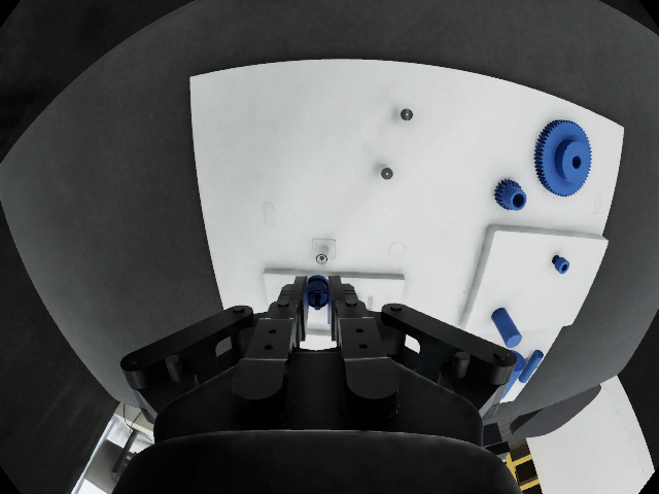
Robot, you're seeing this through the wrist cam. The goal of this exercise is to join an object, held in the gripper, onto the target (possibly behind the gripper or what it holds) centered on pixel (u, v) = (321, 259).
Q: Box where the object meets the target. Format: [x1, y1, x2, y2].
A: [270, 220, 380, 330]
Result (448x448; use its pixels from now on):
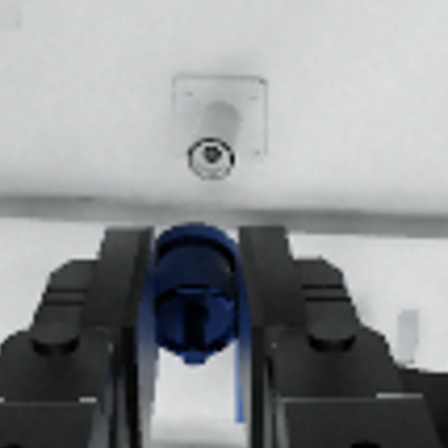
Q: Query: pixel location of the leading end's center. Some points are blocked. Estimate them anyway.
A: (193, 260)
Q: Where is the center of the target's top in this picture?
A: (210, 160)
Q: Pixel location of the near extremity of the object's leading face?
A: (202, 221)
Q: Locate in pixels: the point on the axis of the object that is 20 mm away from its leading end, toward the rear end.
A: (193, 347)
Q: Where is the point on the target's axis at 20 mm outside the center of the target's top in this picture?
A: (196, 219)
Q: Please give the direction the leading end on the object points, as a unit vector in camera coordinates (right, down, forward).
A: [-0.03, -0.47, 0.88]
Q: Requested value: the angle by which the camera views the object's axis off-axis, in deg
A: 36°
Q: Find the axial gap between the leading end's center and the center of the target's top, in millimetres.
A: 36 mm
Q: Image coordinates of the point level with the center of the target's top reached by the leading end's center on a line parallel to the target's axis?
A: (219, 146)
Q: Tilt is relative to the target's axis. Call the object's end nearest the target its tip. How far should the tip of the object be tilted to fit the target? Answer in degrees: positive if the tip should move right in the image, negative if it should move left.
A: +7°
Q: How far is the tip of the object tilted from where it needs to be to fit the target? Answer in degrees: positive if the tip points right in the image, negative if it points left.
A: -7°
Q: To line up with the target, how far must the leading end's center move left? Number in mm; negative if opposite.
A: 1
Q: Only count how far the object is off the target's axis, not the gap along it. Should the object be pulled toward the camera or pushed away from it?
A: pushed
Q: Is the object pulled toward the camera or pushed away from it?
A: pulled
